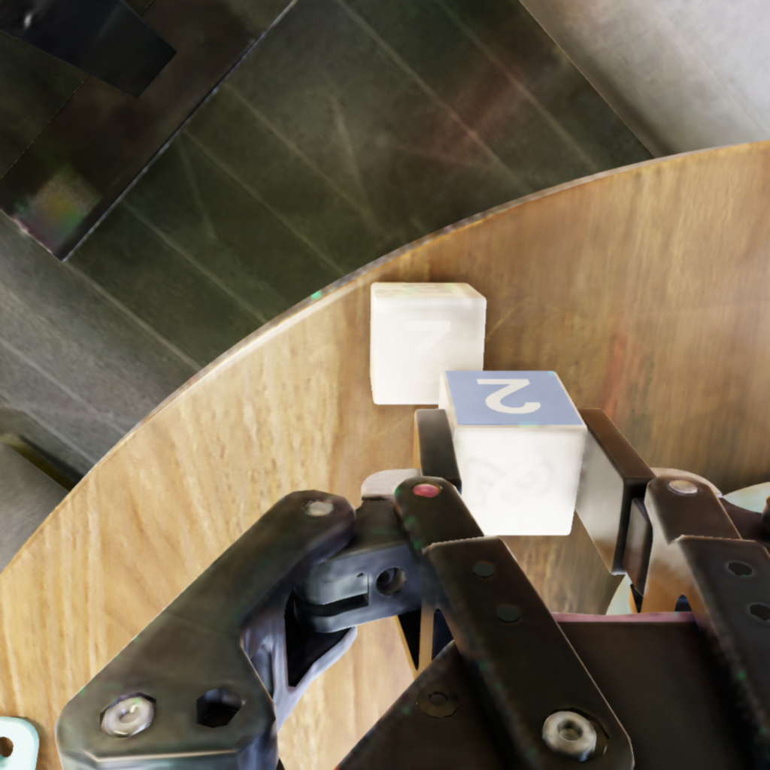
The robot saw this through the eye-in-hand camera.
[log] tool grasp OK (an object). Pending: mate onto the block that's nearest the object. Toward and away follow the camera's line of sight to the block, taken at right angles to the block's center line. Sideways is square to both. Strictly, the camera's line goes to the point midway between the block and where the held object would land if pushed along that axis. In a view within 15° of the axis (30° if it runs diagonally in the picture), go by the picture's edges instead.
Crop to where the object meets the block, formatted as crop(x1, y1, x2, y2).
crop(280, 200, 710, 630)
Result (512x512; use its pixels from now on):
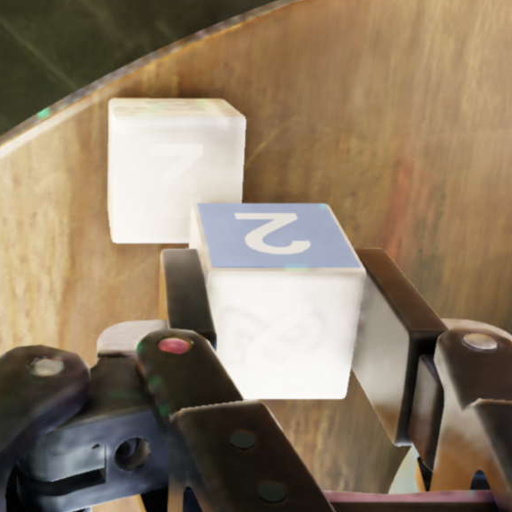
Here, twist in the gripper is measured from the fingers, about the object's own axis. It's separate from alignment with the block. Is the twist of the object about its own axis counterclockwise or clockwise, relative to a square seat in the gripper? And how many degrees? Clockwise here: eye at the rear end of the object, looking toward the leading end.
0°
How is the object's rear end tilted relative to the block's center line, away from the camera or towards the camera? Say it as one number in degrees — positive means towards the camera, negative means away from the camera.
-9
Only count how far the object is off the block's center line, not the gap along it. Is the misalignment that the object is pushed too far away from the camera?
Yes
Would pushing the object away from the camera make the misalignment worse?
Yes
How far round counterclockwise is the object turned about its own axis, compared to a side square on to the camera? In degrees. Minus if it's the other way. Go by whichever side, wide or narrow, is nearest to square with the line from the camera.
-21
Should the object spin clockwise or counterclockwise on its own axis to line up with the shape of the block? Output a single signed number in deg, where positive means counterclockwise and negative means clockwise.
0
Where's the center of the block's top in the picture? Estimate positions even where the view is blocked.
(178, 181)
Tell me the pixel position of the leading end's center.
(254, 262)
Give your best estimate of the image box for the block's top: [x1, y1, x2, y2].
[111, 114, 247, 244]
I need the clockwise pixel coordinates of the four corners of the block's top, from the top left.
(112, 114), (247, 115), (240, 244), (111, 244)
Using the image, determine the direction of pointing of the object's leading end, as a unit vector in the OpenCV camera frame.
[-0.03, -0.44, 0.90]
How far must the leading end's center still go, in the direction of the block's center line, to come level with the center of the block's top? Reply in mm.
Unclear from nearly end-on: roughly 0 to 17 mm. A look from the side would help.
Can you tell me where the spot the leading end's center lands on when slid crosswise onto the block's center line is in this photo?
(182, 190)
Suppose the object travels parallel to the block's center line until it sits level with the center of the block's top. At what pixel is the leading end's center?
(246, 250)
